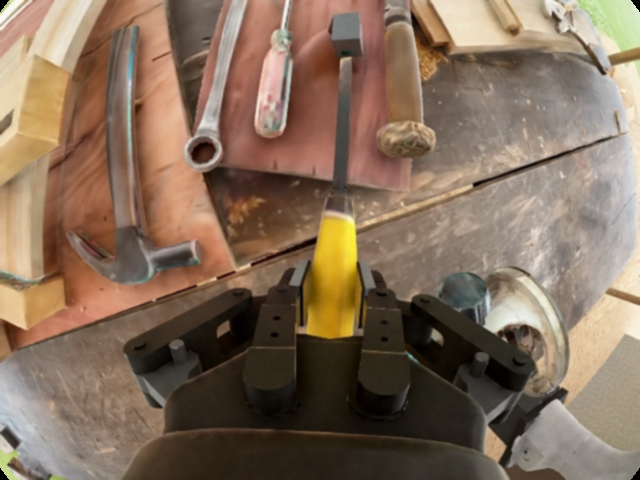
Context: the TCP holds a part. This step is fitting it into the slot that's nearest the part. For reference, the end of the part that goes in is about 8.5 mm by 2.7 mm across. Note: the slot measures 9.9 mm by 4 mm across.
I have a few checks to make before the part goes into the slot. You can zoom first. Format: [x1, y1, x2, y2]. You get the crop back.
[300, 20, 400, 120]
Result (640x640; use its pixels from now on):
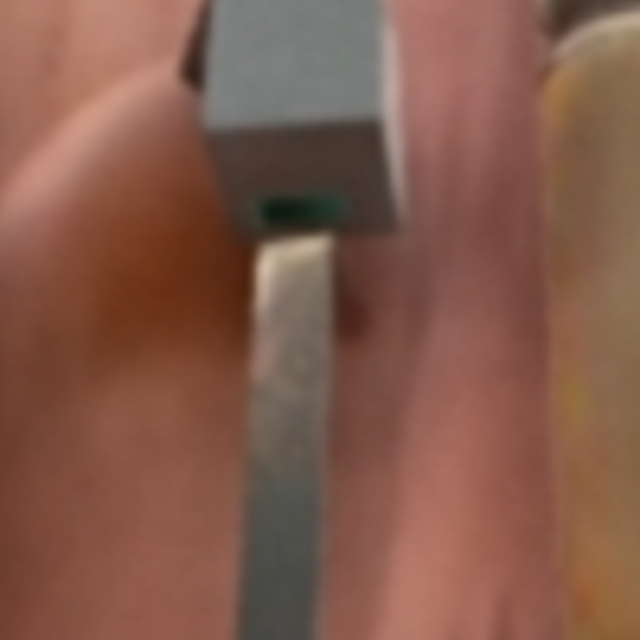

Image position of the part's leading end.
[296, 240]

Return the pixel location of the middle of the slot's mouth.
[299, 209]

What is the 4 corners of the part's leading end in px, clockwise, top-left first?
[260, 243], [329, 233], [331, 238], [262, 248]

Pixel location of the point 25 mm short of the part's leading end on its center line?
[290, 387]

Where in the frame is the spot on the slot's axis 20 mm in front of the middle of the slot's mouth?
[294, 318]

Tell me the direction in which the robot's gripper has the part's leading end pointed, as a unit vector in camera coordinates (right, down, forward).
[0.07, -0.99, 0.12]

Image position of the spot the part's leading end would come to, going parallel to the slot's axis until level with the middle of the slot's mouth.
[297, 201]

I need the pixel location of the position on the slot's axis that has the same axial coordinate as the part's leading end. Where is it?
[297, 249]

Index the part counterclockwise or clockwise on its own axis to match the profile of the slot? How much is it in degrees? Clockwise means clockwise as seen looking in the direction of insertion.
Hard to tell from this view: probably between 15° clockwise and 17° counterclockwise. I'd look again from closer, or from another side.

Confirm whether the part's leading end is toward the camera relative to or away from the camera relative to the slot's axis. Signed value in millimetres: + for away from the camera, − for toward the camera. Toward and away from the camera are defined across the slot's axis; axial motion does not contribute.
-1.5

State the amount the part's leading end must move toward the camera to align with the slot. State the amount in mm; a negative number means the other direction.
-1.5

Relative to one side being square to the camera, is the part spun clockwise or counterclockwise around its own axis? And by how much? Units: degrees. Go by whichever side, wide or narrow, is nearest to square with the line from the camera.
Hard to tell from this view: probably between 3° clockwise and 29° counterclockwise. A closer look or another angle would help.
